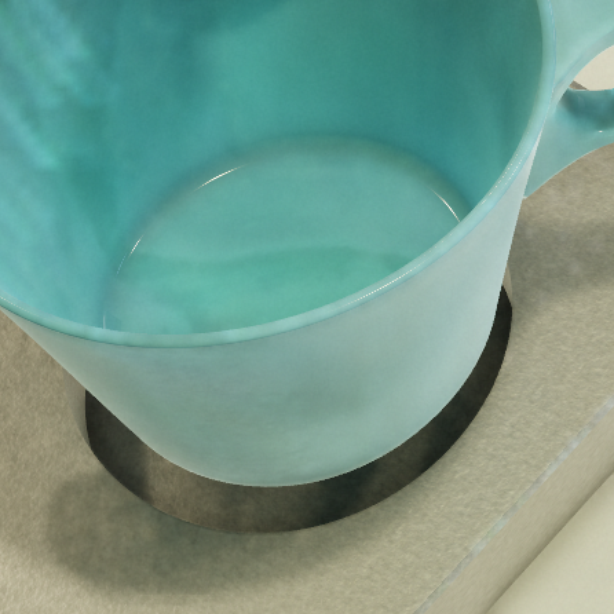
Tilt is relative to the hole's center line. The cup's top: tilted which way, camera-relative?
Away from the camera.

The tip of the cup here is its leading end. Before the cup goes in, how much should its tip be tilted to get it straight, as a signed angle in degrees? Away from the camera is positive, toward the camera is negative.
+4°

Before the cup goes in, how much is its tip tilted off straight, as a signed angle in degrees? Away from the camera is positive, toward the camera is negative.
-4°

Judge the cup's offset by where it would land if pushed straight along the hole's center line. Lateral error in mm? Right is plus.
3 mm

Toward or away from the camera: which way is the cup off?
Toward the camera
